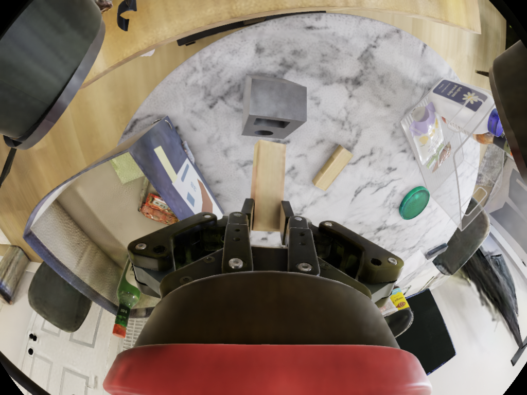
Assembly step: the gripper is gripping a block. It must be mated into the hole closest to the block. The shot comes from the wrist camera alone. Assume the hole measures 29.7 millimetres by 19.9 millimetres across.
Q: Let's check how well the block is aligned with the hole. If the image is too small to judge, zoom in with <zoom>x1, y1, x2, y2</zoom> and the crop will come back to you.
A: <zoom>190, 80, 380, 270</zoom>
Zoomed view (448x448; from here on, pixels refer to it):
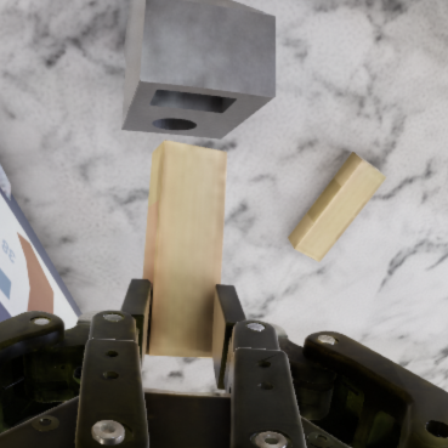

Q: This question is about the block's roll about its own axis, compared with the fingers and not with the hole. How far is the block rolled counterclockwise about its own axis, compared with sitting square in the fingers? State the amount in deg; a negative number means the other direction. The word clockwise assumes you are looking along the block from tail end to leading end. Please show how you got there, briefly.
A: Across its leading end, its midline runs from (157, 145) to (219, 157)
Square in the fingers, that would run from (156, 149) to (222, 154)
So it's rolled about 18° clockwise
Final answer: -18

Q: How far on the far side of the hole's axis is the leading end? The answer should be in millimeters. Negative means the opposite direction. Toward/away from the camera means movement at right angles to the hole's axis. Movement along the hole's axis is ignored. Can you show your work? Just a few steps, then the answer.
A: Leading end at (189, 151), hole at (191, 101)
Gap along the axis ≈ 19.6 mm
Pushed straight in, it lands at (191, 101)
Its miss has a component of 0.5 px closer to the camera
Scale that way ≈ 0.82 px/mm
Offset = 0.5 / 0.82 = 0.6 mm
Final answer: -0.6

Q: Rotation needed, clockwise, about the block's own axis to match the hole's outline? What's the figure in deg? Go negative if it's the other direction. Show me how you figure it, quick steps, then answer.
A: Across its leading end, its midline runs from (157, 145) to (219, 157)
Matched to the hole, that would run from (156, 147) to (221, 155)
So it's rolled about 8° clockwise
Final answer: -8

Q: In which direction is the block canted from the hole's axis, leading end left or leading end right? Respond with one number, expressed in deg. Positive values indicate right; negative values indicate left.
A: 1

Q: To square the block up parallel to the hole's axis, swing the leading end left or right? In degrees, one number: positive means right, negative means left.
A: -1

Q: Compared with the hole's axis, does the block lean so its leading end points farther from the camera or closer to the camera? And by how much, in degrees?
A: farther, 7 deg

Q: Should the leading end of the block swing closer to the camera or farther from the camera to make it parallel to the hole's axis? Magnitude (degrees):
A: closer, 7 deg

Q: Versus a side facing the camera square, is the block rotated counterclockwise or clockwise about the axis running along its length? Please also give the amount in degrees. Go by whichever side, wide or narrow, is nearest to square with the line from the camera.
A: clockwise, 20 deg
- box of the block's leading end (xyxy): [151, 139, 228, 162]
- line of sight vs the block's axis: 70 deg
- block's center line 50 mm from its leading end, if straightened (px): (183, 287)
